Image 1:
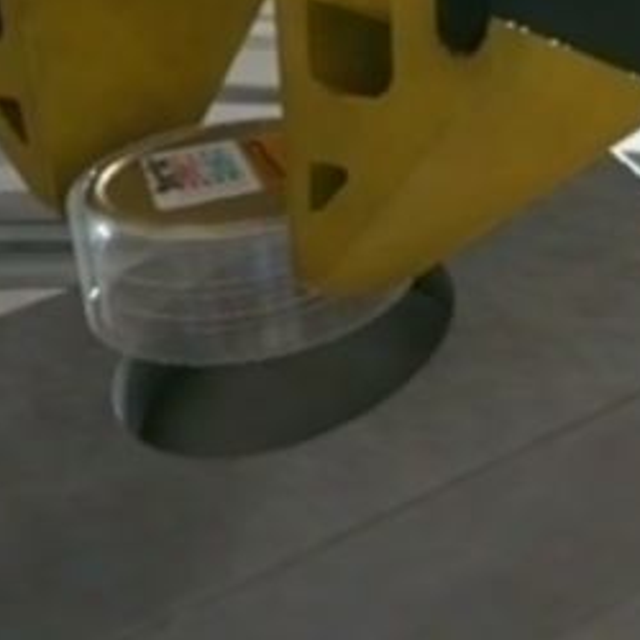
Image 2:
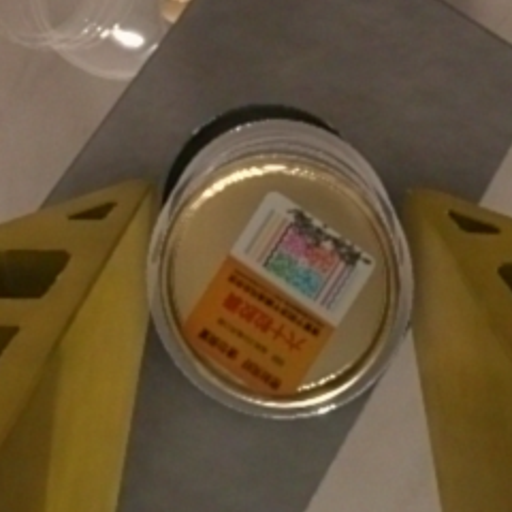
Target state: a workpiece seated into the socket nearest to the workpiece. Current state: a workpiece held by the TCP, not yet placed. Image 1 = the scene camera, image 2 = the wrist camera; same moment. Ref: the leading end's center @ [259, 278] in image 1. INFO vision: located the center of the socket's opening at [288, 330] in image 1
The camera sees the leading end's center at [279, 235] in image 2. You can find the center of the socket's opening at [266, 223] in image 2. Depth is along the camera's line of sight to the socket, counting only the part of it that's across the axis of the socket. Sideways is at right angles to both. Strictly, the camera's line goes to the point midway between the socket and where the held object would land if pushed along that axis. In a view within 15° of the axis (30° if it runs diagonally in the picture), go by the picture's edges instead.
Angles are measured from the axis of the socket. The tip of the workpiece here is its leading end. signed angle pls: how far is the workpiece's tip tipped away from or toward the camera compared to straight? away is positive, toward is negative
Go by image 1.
-4°
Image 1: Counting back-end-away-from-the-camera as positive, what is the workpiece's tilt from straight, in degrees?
4 degrees
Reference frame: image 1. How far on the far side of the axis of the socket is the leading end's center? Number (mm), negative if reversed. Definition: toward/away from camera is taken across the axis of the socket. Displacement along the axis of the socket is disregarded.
2.1
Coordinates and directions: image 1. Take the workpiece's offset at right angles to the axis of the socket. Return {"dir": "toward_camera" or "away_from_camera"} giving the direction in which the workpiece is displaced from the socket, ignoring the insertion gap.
{"dir": "away_from_camera"}
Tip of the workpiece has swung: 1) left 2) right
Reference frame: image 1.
1
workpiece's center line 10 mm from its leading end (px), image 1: [248, 204]
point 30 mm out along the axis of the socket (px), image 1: [215, 122]
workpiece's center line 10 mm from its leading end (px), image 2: [278, 264]
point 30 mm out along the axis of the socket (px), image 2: [264, 275]
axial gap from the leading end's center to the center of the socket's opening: 7.4 mm
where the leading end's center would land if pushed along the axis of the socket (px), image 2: [279, 225]
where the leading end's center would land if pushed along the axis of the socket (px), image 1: [275, 324]
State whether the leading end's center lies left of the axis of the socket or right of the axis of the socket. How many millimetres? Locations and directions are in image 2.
2.4 mm right
